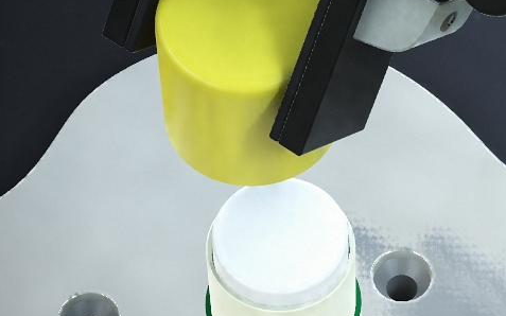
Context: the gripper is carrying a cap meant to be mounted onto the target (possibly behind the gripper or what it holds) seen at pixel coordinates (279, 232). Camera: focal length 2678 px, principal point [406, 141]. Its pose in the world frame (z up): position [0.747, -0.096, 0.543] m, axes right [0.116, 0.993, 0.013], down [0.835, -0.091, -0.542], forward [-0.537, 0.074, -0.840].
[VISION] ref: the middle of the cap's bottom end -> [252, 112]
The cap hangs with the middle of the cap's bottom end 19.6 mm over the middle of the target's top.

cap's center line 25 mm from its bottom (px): [247, 29]
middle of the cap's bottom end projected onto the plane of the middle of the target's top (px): [256, 171]
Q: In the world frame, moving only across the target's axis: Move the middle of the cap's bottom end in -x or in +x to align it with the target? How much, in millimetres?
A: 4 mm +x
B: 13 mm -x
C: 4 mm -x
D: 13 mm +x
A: D
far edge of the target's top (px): [276, 174]
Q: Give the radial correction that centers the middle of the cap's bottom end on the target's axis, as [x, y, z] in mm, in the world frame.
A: [13.3, 3.0, 0.0]
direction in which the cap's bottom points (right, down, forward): [-0.01, 0.55, 0.83]
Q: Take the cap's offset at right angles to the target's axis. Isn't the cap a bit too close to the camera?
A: No
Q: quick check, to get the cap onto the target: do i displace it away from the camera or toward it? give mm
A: toward the camera, 13 mm
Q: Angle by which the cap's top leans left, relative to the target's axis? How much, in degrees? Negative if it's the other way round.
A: 0
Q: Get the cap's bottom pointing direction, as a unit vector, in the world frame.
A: [0.01, 0.00, -1.00]
